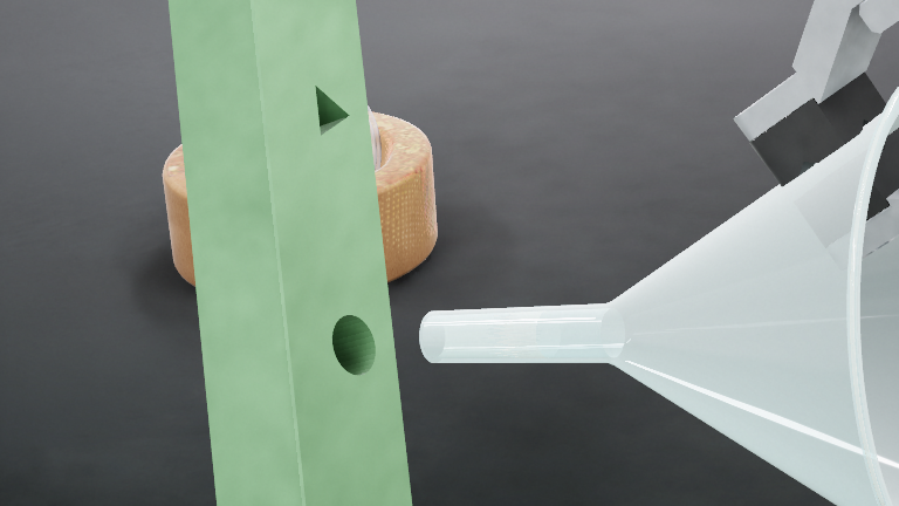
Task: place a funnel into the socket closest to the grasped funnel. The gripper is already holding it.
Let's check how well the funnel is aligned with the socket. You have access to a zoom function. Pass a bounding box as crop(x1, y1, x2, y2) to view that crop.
crop(230, 166, 570, 506)
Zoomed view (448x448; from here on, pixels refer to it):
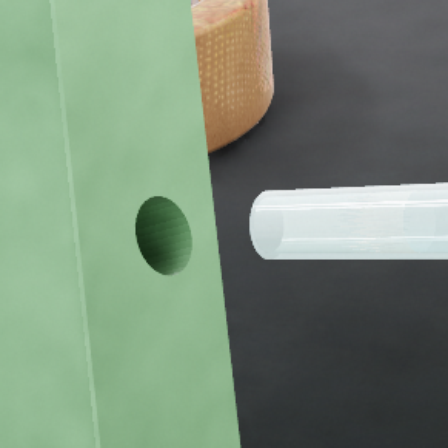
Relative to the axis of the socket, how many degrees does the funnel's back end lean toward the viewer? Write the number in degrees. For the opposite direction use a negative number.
-6
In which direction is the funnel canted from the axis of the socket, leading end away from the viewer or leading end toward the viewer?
Toward
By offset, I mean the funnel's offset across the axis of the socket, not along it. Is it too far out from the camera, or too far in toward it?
Too far in toward the camera, 1.4 mm.
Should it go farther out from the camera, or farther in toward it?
Farther out from the camera, 1.4 mm.
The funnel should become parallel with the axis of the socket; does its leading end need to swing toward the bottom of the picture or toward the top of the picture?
Down
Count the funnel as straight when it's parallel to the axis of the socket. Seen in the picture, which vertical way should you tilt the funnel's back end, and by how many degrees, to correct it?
Up, 12°
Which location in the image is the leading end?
[268, 225]
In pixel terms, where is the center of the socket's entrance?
[163, 235]
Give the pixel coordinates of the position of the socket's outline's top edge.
[153, 196]
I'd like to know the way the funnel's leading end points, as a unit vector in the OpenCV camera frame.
[-0.84, 0.04, 0.55]
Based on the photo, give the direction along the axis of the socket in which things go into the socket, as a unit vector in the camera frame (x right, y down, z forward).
[-0.74, 0.22, 0.64]
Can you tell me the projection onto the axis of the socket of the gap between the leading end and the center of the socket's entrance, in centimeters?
2.22
